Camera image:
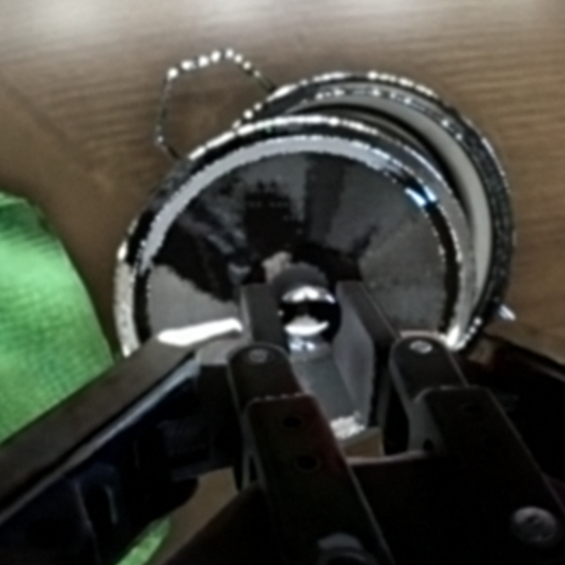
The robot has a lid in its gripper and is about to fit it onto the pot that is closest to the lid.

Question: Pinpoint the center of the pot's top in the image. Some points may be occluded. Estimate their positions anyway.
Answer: (360, 248)

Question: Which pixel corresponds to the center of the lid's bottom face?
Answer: (300, 301)

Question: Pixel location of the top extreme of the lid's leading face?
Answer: (309, 115)

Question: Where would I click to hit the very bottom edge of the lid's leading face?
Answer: (289, 452)

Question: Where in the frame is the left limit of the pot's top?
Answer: (183, 249)

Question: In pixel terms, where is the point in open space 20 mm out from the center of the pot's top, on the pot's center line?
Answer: (380, 258)

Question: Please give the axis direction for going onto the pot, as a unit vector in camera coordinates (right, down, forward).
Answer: [-0.02, -0.10, 0.99]

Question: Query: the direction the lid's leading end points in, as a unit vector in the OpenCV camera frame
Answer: [-0.02, -0.30, 0.95]

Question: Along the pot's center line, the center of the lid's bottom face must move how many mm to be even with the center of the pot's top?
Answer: 12.6 mm

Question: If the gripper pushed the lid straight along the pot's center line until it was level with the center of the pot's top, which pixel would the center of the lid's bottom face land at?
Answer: (293, 292)

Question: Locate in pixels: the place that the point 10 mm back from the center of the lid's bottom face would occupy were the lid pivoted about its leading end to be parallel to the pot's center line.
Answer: (307, 309)

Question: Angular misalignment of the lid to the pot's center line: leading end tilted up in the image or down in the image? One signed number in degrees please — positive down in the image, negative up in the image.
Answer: -12

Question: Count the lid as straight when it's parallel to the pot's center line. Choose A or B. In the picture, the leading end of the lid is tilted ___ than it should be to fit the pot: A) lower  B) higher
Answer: B

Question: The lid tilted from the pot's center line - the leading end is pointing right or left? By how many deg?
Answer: 0°

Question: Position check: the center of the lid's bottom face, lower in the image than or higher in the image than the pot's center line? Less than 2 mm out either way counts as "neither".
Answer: Lower

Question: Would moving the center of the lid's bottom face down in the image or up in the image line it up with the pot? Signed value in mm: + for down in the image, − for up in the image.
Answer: -12.5
